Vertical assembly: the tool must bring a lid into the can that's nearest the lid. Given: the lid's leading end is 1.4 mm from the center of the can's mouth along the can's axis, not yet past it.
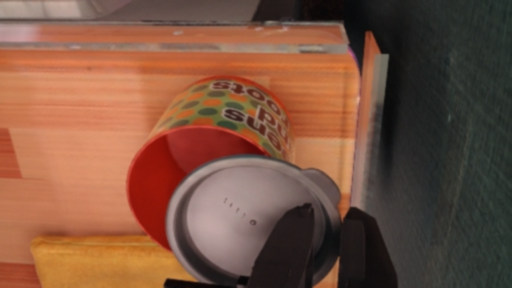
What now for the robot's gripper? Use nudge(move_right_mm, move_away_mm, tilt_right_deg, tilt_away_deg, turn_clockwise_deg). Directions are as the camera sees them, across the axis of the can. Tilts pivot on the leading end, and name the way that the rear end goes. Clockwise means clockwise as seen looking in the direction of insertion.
nudge(-19.6, -4.3, 0, 1, 0)
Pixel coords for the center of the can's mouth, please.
(207, 200)
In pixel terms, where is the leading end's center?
(254, 224)
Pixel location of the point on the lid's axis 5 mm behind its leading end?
(252, 232)
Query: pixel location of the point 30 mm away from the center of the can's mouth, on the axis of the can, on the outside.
(189, 252)
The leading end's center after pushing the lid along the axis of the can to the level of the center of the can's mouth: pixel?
(254, 222)
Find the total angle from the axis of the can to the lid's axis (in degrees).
1°
